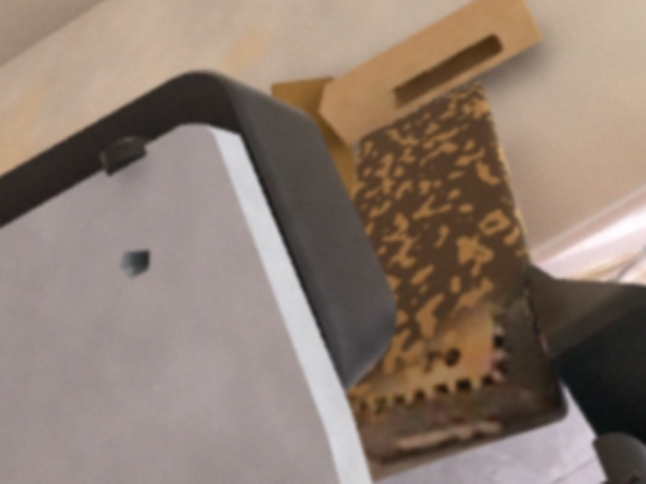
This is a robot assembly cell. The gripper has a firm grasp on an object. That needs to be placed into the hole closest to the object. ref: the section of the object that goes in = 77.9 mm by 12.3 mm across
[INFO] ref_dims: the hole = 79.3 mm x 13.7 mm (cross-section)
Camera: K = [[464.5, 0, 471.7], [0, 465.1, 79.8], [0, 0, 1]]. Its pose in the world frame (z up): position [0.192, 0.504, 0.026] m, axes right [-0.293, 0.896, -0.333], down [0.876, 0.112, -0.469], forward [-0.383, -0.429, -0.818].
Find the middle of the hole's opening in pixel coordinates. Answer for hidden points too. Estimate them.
(443, 72)

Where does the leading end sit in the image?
(422, 114)

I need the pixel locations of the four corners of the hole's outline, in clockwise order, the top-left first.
(381, 95), (495, 31), (505, 50), (393, 111)

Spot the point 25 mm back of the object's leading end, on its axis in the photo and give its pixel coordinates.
(423, 143)

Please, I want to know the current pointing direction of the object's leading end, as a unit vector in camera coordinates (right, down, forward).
[-0.12, -0.54, 0.83]

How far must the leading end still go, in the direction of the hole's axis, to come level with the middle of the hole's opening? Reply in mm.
Can't tell exactly from this far: probably 25 to 54 mm. A closer look would help.

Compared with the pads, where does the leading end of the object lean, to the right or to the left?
right

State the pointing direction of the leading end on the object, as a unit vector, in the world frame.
[-0.76, -0.52, -0.39]

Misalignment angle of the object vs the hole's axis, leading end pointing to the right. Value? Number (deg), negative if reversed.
4

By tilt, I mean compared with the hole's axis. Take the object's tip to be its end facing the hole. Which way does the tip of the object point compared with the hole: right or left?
Right

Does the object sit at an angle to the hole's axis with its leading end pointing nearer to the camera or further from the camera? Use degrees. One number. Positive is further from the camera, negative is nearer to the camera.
-6

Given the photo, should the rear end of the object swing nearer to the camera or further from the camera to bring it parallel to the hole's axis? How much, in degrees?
6° nearer

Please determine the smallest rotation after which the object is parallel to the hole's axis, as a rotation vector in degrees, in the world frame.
[1, -5, 5]

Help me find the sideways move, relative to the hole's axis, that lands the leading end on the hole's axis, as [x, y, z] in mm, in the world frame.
[-12.8, 13.4, 2.1]

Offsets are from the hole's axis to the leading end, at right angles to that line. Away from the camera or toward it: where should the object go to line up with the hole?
Toward it

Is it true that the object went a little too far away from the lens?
Yes
